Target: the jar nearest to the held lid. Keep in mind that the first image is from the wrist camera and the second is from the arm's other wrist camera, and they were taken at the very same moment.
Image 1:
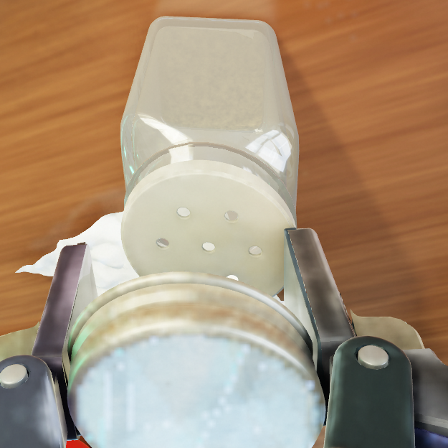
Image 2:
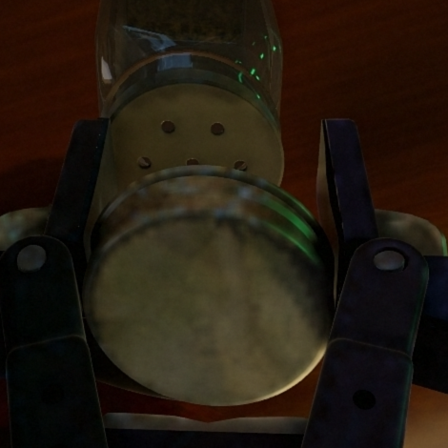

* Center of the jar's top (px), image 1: [209, 247]
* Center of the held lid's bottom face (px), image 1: [191, 362]
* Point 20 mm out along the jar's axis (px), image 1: [205, 310]
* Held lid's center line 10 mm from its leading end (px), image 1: [193, 409]
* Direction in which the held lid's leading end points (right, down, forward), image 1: [0.03, -0.56, 0.83]
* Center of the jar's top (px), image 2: [191, 165]
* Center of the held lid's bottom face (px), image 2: [212, 270]
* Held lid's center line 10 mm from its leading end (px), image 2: [211, 307]
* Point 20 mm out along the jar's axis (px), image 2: [197, 222]
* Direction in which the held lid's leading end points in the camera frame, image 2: [0.04, -0.49, 0.87]
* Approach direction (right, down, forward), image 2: [-0.05, -0.50, 0.86]
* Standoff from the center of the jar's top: 33.9 mm
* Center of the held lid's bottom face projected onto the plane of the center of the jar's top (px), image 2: [200, 167]
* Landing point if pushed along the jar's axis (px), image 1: [200, 245]
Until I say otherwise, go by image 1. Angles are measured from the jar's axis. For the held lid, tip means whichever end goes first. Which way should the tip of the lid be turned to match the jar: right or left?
Right
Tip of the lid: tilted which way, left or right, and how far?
5° to the left
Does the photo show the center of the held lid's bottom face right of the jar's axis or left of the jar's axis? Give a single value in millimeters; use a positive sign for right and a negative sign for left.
-2.1
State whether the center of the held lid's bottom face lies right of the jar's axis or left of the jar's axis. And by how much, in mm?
2.1 mm left
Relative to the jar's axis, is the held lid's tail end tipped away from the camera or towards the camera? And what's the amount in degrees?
1° away
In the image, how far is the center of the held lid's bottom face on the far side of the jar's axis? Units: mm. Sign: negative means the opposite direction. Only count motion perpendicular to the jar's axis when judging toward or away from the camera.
-0.3
